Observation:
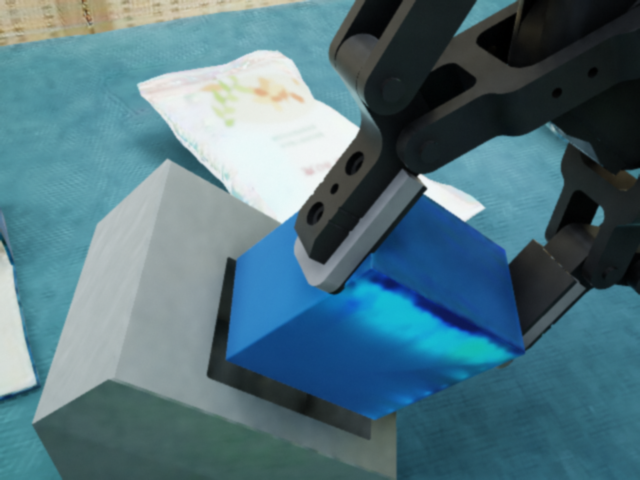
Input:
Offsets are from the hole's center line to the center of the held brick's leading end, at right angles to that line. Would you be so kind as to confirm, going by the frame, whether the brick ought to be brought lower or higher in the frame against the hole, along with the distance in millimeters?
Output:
Lower, 2.0 mm

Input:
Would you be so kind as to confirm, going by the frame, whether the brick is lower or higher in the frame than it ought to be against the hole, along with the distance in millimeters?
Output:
Higher, 2.0 mm

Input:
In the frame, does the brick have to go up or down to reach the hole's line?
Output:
It has to go down in the frame.

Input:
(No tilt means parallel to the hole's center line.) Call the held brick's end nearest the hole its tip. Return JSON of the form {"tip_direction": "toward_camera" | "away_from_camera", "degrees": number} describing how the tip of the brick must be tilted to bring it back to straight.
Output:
{"tip_direction": "away_from_camera", "degrees": 3}

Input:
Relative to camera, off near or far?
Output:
Far

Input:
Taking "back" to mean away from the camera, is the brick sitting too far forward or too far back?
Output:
too far back

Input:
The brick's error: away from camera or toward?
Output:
Away from the camera.

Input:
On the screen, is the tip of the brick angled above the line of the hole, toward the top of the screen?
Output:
No

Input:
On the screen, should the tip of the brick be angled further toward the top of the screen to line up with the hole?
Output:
Yes
